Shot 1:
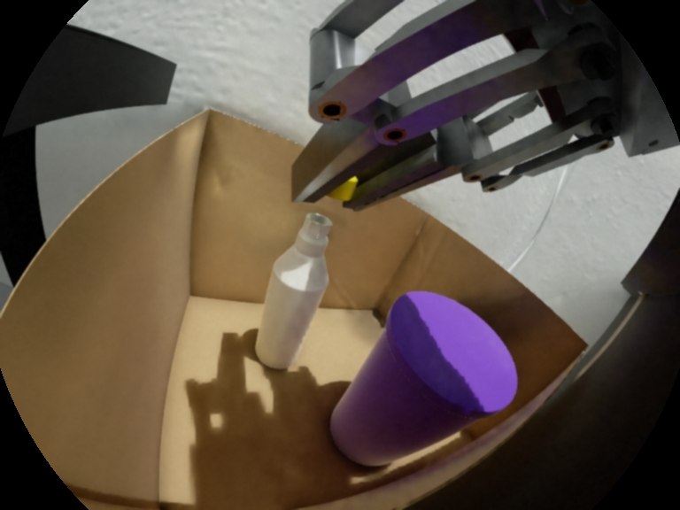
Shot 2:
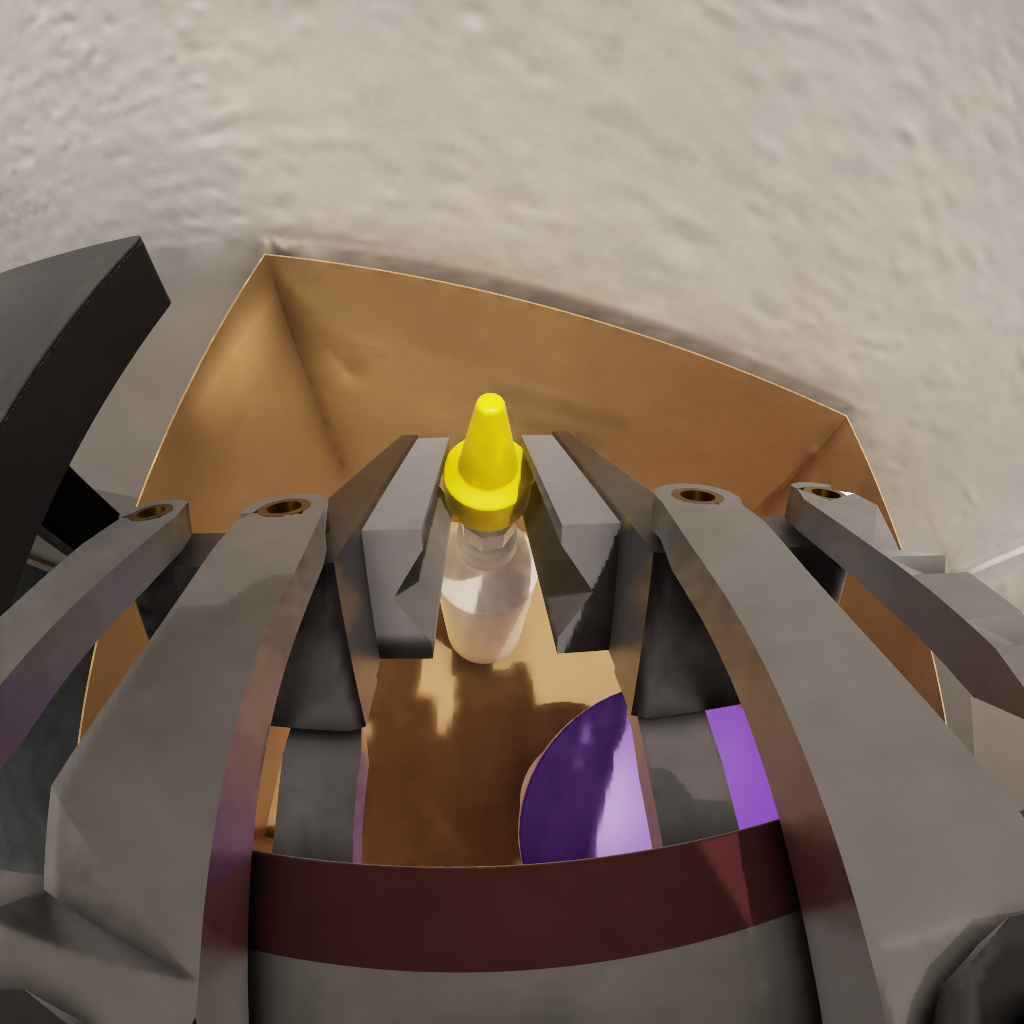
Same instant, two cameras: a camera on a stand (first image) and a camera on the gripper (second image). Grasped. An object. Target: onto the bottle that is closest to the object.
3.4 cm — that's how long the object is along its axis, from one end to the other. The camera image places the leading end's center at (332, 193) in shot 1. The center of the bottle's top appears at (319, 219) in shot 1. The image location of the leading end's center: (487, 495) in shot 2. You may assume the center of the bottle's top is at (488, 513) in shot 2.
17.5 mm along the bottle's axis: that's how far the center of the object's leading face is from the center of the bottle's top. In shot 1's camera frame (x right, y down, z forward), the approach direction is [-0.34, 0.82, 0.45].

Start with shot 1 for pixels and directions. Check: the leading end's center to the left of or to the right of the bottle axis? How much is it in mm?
1.7 mm right

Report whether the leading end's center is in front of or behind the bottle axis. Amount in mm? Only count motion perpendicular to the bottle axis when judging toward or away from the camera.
4.1 mm in front

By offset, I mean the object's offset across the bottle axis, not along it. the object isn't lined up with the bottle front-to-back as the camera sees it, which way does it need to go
back, away from the camera
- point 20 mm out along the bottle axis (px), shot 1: (331, 185)
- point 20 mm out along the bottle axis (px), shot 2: (489, 474)
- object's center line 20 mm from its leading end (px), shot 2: (488, 446)
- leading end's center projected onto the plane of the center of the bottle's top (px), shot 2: (486, 527)
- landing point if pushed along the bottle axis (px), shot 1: (321, 222)

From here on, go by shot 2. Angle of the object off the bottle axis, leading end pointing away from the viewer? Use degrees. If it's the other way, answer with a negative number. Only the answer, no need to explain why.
+0.4
